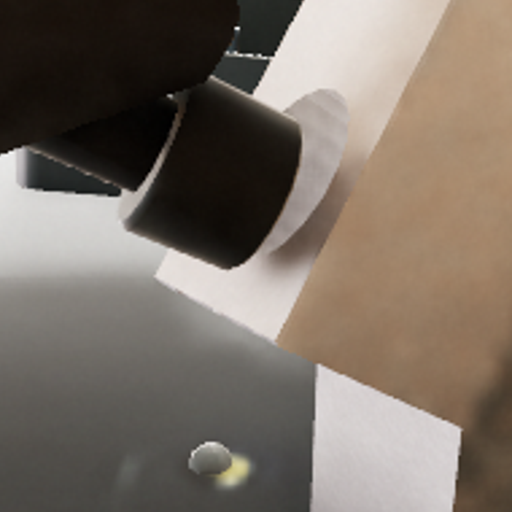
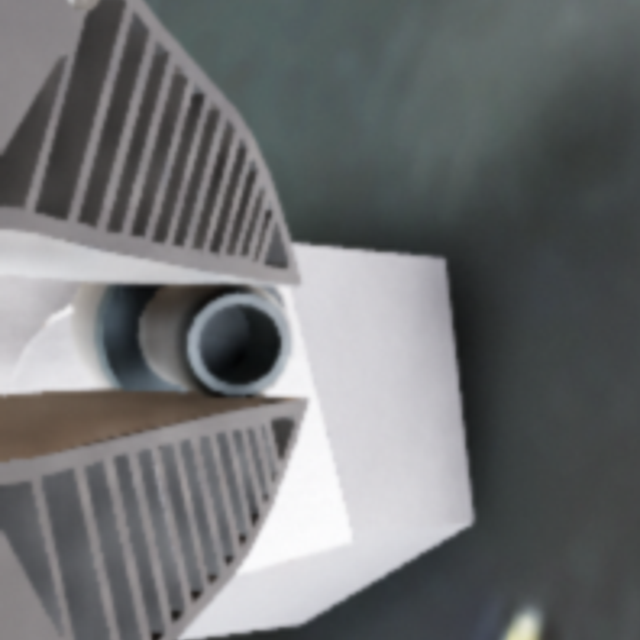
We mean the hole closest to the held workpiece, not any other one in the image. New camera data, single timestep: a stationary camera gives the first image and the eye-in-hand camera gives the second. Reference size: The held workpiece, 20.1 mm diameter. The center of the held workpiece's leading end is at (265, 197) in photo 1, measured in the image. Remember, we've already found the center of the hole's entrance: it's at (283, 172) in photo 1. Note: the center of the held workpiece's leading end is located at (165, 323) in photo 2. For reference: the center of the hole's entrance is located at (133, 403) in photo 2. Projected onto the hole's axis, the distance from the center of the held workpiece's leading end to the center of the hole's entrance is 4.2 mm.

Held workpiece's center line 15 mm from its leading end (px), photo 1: (145, 142)
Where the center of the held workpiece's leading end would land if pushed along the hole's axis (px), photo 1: (293, 212)
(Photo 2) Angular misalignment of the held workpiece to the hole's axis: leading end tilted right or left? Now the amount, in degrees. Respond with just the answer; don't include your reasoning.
Left, 6.4°
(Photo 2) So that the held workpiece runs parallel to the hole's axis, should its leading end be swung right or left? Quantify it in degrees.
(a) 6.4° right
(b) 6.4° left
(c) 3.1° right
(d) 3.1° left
a
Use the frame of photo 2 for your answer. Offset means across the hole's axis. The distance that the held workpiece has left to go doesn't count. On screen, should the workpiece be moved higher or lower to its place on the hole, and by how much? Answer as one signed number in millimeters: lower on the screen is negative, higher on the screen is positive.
-8.7 mm
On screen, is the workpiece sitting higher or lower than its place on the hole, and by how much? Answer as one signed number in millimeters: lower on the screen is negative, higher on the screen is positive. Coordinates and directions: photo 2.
+8.7 mm
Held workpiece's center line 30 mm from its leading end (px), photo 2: (237, 343)
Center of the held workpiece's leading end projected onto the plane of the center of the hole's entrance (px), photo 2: (160, 326)
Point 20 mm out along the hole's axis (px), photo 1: (147, 91)
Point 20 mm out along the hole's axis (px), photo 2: (154, 395)
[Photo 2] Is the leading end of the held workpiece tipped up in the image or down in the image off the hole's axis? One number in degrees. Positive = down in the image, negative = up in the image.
-8.1
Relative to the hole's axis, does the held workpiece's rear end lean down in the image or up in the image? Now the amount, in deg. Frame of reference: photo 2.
Down, 8.1°
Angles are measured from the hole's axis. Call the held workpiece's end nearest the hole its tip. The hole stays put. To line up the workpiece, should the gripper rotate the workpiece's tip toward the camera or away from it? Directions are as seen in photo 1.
Rotate the tip 8.9° away from the camera.
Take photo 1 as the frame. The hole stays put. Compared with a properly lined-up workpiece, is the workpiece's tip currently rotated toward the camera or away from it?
The tip is rotated 8.9° toward the camera.
